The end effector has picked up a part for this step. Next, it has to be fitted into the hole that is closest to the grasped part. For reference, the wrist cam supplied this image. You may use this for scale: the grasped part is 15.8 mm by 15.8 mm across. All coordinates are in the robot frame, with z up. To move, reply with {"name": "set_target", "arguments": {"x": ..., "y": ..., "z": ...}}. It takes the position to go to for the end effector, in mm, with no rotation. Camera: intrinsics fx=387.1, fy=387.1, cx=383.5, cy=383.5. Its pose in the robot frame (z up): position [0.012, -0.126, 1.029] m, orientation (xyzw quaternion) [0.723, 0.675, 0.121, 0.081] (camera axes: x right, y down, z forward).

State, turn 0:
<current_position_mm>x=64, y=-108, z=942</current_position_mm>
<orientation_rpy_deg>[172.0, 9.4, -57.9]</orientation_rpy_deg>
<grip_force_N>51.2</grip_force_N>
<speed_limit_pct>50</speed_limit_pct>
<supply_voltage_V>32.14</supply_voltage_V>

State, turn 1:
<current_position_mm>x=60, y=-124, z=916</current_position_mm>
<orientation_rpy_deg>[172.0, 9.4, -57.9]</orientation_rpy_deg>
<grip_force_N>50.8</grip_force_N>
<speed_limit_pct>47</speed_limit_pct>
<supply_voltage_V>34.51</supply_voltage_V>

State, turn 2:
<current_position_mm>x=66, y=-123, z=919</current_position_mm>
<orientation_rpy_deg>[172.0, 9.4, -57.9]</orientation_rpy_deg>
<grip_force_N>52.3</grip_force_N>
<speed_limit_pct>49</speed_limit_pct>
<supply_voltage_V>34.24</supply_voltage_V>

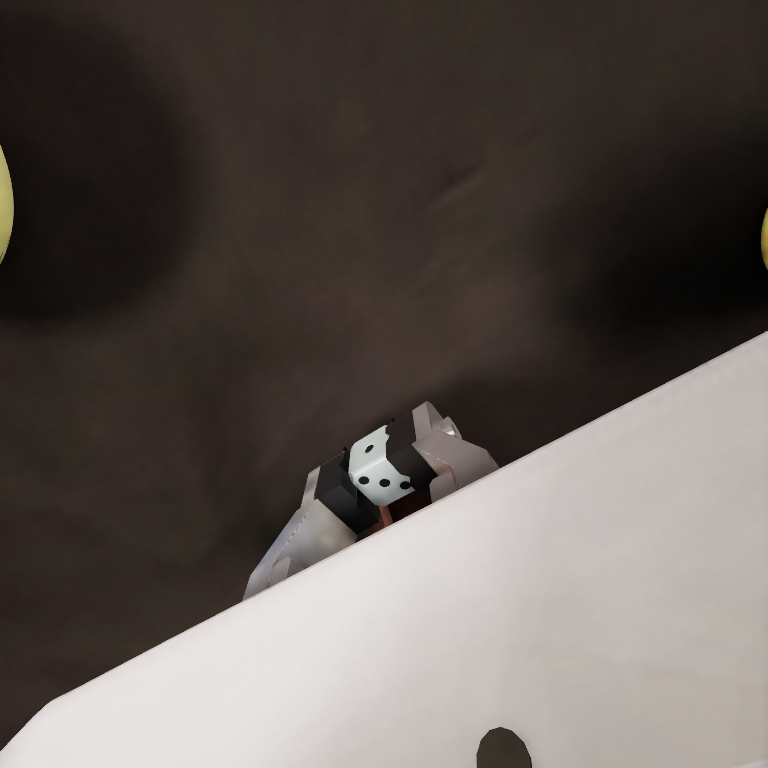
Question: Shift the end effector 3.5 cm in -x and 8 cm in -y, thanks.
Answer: {"name": "set_target", "arguments": {"x": 31, "y": -203, "z": 919}}
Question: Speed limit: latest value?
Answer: 49%
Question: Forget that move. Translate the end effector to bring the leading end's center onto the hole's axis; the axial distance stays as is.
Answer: {"name": "set_target", "arguments": {"x": 67, "y": -125, "z": 920}}
